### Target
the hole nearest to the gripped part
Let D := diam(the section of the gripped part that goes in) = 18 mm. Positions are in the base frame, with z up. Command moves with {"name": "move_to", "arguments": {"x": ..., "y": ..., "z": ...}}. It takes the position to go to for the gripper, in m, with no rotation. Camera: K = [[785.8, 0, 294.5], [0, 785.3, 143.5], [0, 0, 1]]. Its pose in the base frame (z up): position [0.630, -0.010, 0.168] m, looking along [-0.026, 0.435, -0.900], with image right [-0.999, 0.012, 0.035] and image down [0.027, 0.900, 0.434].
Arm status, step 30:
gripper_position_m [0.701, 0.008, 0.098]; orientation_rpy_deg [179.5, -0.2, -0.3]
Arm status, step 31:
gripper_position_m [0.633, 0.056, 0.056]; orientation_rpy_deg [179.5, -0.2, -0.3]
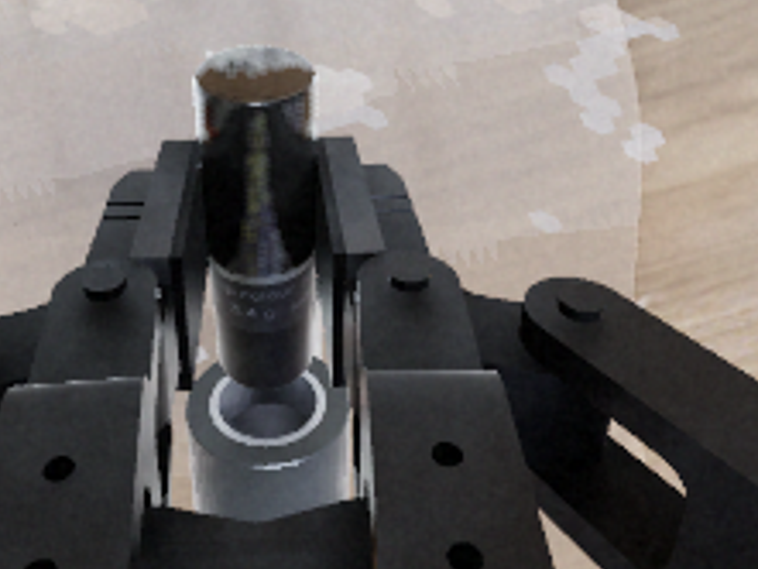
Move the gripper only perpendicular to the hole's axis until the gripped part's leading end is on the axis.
{"name": "move_to", "arguments": {"x": 0.633, "y": 0.056, "z": 0.052}}
